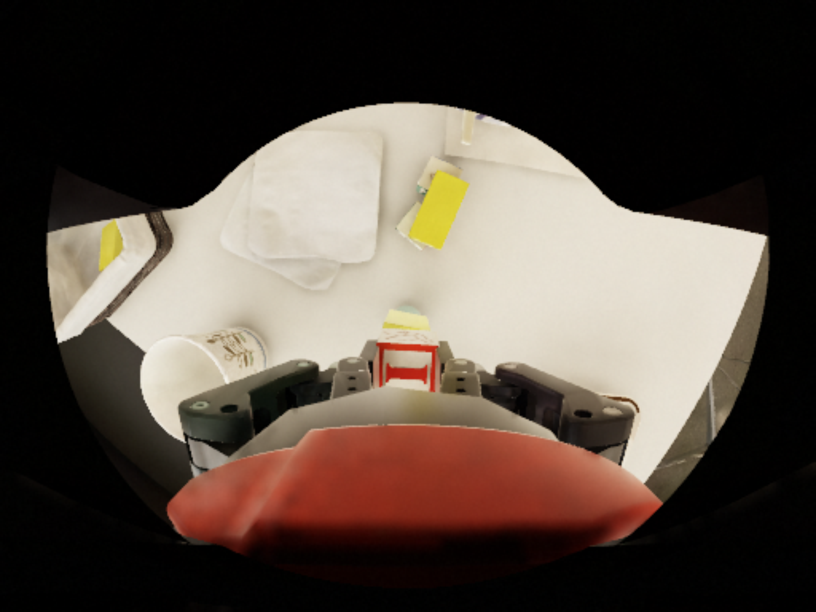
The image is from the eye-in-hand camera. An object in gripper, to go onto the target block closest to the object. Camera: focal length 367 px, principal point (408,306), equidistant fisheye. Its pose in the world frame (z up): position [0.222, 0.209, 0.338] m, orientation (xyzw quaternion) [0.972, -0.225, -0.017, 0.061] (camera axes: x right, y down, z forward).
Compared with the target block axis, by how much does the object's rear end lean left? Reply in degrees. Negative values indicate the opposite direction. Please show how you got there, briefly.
Leading end at (408,355)
20 mm back along its center line: (407,367)
If it were straight, that would be at (407,365)
The difference has a component of 0.8 px left
At about 2.0 px/mm, that's 0.8 / 2.0 = 0.4 mm
Its rear end leans asin(0.4 / 20) = 1° that way, so its leading end points right
=> 1
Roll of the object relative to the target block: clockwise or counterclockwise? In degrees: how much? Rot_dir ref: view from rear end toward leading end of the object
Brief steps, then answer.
Across its leading end, its midline runs from (381,354) to (434,356)
Matched to the target block, that would run from (381,350) to (434,360)
So it's rolled about 9° counterclockwise
=> 9° counterclockwise
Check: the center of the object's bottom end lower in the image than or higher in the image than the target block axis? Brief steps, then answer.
Leading end at (408,355), target block at (402,350)
Gap along the axis ≈ 19.5 mm
Pushed straight on, it lands at (408,347)
Its miss has a component of 2.7 px toward the top of the picture
Scale that way ≈ 1.6 px/mm
Offset = 2.7 / 1.6 = 1.7 mm
=> higher
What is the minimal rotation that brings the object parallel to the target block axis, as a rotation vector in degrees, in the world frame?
[-1, 2, 0]
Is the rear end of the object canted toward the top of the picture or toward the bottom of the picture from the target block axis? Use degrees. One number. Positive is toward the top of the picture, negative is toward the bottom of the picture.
-2
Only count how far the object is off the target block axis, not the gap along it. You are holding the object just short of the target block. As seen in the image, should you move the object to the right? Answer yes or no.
No
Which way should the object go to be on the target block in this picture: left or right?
left
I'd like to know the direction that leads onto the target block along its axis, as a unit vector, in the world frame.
[0.00, 0.00, -1.00]
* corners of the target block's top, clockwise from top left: (383,321), (431,331), (421,377), (374,367)
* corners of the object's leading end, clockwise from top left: (382,328), (436,330), (433,381), (380,379)
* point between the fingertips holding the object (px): (406,360)
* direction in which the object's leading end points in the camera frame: [0.03, -0.16, 0.99]
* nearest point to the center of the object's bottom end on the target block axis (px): (402,358)
